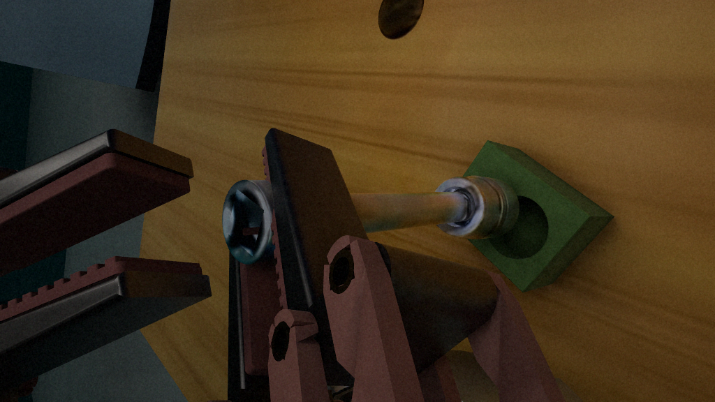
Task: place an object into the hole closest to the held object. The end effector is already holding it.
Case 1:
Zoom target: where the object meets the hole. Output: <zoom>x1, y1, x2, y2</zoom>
<zoom>270, 62, 610, 402</zoom>
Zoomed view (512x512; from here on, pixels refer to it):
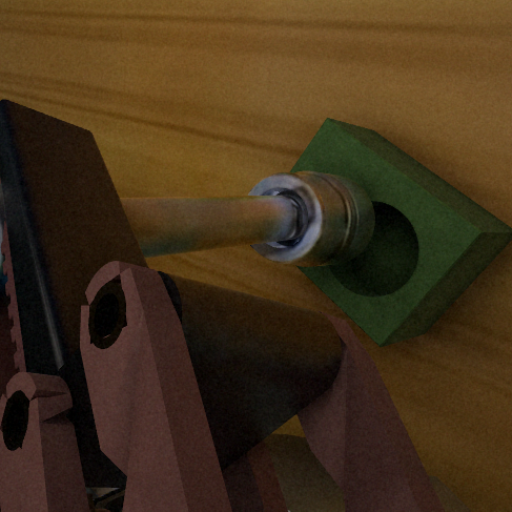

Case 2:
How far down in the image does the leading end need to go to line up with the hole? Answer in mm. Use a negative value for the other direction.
9.8

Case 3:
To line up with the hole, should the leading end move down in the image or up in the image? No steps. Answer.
down

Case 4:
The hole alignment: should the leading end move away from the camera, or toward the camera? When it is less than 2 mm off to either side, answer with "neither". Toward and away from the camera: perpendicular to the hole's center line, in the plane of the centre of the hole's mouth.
toward

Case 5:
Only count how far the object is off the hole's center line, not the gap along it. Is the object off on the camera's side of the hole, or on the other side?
the other side

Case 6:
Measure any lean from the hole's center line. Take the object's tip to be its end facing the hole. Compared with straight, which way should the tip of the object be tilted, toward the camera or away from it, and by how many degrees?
Toward the camera, 3°

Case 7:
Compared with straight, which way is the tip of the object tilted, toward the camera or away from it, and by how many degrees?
Away from the camera, 3°

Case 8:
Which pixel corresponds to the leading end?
(331, 219)

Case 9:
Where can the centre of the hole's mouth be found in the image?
(369, 248)

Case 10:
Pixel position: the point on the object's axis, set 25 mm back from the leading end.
(297, 218)

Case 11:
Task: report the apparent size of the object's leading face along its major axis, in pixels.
89

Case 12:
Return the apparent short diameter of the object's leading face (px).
85

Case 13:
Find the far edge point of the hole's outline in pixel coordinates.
(324, 247)

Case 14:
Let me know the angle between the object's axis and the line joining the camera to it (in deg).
24

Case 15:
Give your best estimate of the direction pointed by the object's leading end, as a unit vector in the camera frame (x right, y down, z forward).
[0.67, 0.03, 0.75]

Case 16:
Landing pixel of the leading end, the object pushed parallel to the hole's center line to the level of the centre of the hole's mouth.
(336, 219)
